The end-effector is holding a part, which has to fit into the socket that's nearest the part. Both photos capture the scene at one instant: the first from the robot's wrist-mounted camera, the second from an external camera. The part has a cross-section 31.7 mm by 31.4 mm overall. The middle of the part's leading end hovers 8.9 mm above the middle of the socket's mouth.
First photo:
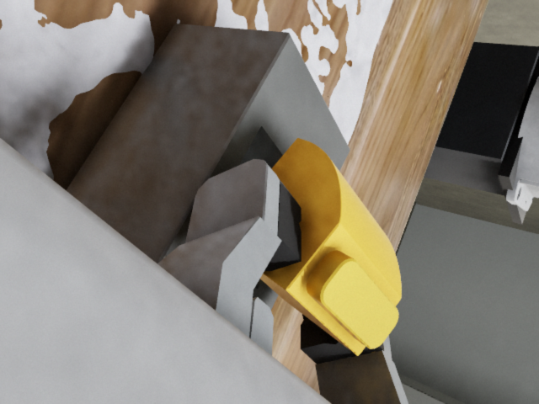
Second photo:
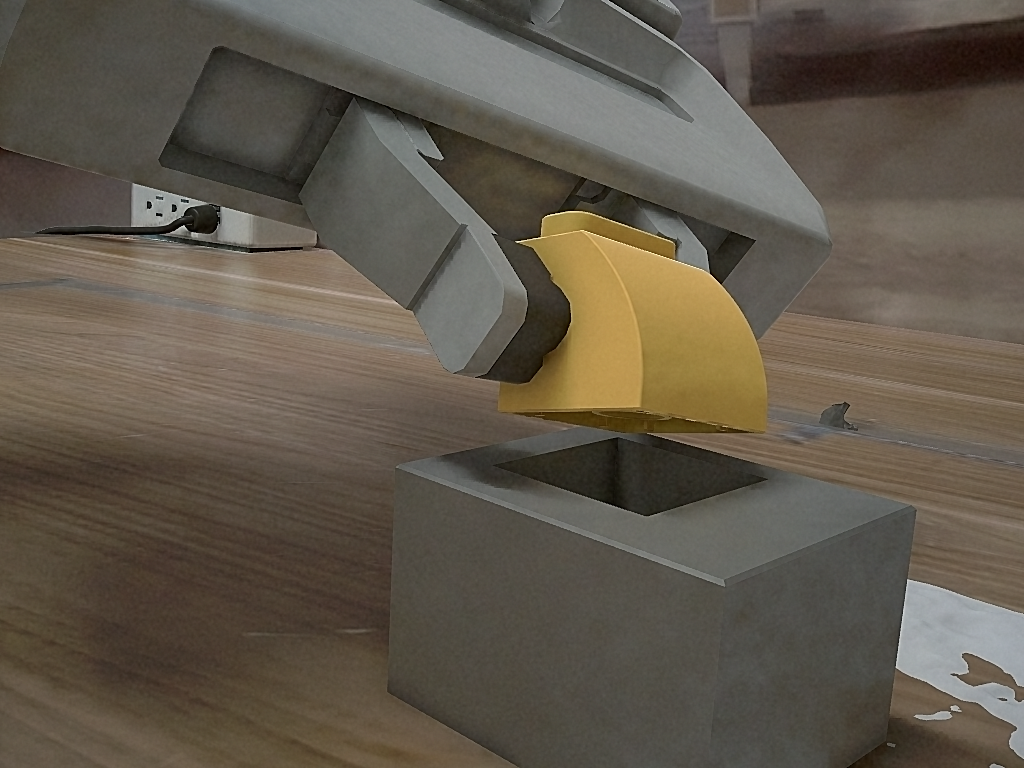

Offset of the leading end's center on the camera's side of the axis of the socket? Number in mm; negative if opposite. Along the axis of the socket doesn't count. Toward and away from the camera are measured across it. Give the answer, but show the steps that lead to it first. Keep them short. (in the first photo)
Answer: The first photo: leading end at [290, 223], socket at [259, 212]
The second photo: leading end at [631, 422], socket at [630, 472]
Let g be the gap along the axis, d the offset away from the first photo's camera, and s the offset downward in the first photo
s ≈ -0.1 mm
In the first photo it looks 8.3 mm out along the axis: 0.83 g + 0.56 d = 8.3
In the second photo it looks 8.1 mm out along the axis: 0.96 g - 0.26 d + 0.1 s = 8.1
Solving: g = 8.9 mm, d = 1.6 mm
=> -1.6
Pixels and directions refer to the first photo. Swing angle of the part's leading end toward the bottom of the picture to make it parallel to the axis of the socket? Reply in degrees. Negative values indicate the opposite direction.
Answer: 7
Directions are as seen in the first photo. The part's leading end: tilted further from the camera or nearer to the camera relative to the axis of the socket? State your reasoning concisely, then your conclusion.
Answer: If it were straight, the part would be seen about 59° from end-on
It's seen about 42° from end-on
Its rear end leans 59 - 42 = 17° nearer to the camera, so its leading end points further from the camera
=> Further
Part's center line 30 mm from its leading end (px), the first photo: [375, 269]
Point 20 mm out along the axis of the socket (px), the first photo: [324, 234]
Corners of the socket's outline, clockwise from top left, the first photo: [261, 125], [308, 189], [257, 289], [195, 243]
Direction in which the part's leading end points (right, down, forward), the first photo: [-0.56, -0.29, 0.77]
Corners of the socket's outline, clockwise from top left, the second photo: [491, 465], [617, 437], [769, 479], [646, 516]
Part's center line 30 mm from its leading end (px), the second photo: [644, 245]
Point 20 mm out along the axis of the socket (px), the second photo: [639, 355]
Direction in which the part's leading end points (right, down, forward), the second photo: [-0.09, 0.99, -0.12]
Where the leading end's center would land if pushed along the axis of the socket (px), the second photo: [626, 474]
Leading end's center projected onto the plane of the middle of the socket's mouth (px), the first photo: [263, 213]
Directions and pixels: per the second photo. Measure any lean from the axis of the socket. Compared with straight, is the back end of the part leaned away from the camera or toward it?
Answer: Away from the camera
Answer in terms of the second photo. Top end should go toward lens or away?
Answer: toward
